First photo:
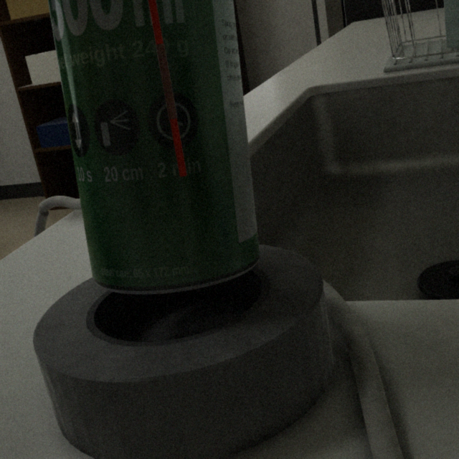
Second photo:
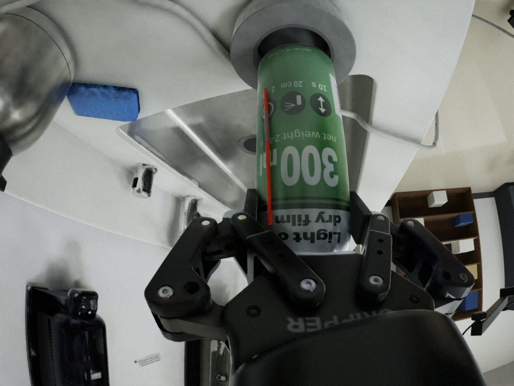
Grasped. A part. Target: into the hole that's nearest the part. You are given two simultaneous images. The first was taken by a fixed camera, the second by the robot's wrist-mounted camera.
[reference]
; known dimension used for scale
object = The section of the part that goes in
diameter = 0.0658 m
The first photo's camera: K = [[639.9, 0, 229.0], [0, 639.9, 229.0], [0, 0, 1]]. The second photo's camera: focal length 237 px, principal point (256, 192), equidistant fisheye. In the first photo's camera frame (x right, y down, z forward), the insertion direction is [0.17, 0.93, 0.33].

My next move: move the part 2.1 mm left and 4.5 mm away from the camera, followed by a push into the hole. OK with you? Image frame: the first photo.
Not yet. That move goes the wrong way. Swing the part's tail end 4.4° left and 6.9° towards the camera, pivoting on its leading end. Move the part 2.1 mm left and 4.5 mm towards the camera. Then guide it straight in.
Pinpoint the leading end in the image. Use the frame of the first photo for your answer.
(177, 270)
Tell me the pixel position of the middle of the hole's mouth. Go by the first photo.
(178, 297)
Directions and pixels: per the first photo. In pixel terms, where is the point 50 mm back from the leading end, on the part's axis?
(160, 144)
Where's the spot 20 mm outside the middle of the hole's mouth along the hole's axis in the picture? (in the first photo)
(168, 251)
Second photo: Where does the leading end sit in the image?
(295, 68)
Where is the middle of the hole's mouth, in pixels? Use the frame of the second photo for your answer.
(293, 58)
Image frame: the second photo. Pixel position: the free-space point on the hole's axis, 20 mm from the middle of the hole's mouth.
(294, 72)
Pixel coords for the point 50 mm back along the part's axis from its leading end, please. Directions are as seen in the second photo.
(299, 115)
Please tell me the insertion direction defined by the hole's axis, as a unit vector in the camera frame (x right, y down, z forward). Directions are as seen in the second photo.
[0.05, -0.94, 0.34]
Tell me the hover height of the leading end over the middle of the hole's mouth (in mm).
9.5 mm
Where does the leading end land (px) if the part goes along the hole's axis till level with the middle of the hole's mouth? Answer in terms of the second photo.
(294, 62)
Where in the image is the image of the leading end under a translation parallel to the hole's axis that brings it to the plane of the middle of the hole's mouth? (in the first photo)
(182, 291)
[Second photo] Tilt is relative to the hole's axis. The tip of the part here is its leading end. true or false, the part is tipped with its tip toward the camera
true
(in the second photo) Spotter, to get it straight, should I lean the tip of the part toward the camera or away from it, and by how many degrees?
Away from the camera, 8.2°
